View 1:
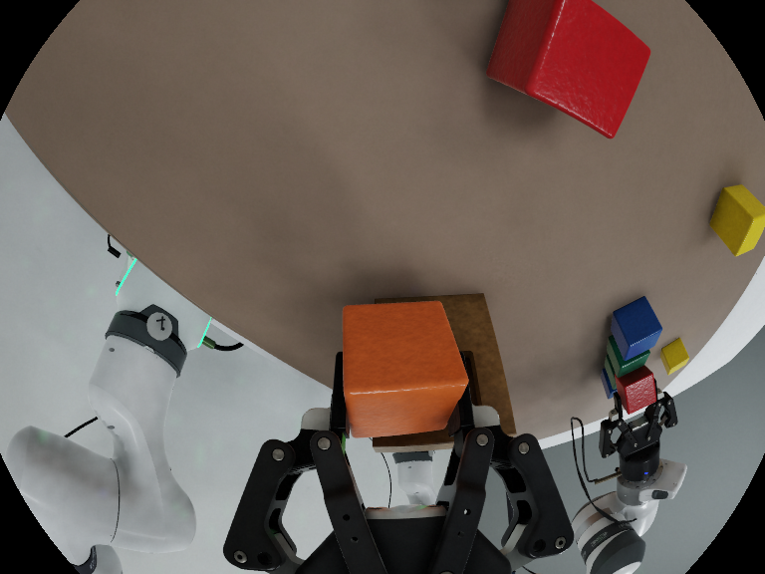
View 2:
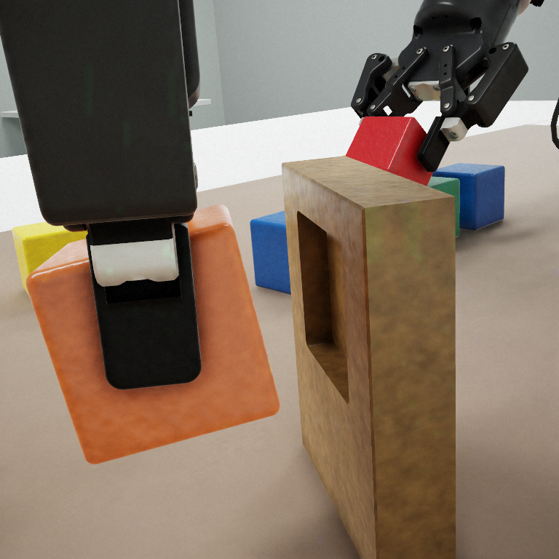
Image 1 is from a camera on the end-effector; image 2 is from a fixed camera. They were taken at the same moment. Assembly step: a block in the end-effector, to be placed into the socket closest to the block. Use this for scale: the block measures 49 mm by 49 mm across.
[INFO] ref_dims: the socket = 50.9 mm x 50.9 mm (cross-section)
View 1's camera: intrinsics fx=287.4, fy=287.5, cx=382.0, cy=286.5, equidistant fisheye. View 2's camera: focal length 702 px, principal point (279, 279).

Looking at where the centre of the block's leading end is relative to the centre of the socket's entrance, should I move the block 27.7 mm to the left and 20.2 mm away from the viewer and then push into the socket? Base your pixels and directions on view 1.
No. That move goes the wrong way. Swing the block's rear end 4° to the left and 10° toward the viewer, pivoting on its leading end. Twist it 6° clockwise, as seen from its rear end. Shift the block 27.7 mm to the right and 20.2 mm away from the viewer. Then push it straight in.

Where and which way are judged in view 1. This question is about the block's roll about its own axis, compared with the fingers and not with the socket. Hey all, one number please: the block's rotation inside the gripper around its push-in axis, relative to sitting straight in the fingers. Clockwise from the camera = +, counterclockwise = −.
-5°

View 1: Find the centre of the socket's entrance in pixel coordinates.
(441, 386)

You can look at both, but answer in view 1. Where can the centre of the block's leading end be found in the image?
(393, 395)

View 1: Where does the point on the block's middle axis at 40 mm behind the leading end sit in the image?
(399, 352)

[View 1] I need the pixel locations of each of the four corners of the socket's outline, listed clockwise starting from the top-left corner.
(401, 354), (472, 350), (484, 418), (404, 425)

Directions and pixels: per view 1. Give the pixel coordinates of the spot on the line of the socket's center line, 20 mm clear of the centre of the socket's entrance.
(445, 373)

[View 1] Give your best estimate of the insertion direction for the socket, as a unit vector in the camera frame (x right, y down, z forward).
[0.07, 0.66, 0.74]

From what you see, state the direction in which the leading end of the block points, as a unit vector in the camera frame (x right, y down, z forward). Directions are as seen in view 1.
[-0.03, 0.77, 0.63]

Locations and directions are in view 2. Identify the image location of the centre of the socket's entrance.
(321, 301)

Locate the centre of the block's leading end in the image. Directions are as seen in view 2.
(252, 298)

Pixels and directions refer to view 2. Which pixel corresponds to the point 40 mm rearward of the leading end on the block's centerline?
(106, 337)

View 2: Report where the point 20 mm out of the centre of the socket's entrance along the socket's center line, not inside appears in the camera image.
(260, 310)

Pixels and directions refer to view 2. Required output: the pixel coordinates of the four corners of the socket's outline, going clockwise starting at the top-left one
(296, 209), (340, 243), (349, 407), (306, 345)

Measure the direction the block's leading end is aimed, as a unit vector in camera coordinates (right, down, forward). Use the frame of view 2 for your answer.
[0.97, -0.26, 0.05]

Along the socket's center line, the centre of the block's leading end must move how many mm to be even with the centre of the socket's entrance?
27.1 mm

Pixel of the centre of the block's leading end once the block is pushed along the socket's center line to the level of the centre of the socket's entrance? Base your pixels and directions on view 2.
(348, 284)

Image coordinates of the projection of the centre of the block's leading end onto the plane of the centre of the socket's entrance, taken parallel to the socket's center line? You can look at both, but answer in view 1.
(395, 410)
